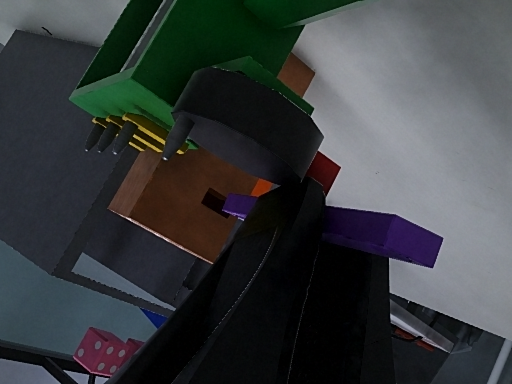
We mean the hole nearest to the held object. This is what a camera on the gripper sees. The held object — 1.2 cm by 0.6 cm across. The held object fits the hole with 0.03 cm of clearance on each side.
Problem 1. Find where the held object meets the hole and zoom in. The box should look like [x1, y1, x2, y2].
[180, 130, 310, 260]
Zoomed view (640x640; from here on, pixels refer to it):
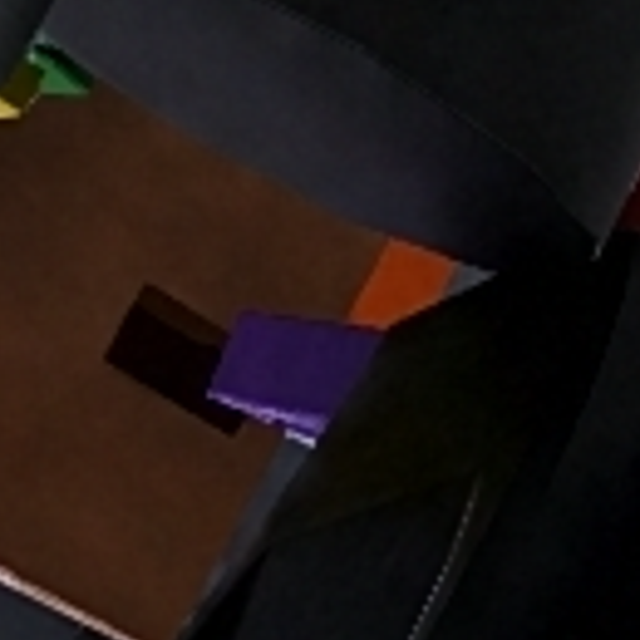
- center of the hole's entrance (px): (190, 360)
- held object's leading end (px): (301, 386)
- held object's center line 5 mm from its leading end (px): (330, 391)
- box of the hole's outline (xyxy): [101, 280, 275, 439]
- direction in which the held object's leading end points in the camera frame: [-0.39, -0.04, 0.92]

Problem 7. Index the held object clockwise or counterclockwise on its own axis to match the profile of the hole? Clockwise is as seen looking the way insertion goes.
clockwise

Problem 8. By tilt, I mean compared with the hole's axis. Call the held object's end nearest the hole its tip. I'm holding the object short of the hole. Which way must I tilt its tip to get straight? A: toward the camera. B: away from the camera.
A

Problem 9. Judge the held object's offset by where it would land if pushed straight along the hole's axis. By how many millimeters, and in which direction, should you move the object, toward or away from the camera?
4.0 mm away from the camera

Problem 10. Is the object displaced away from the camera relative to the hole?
No
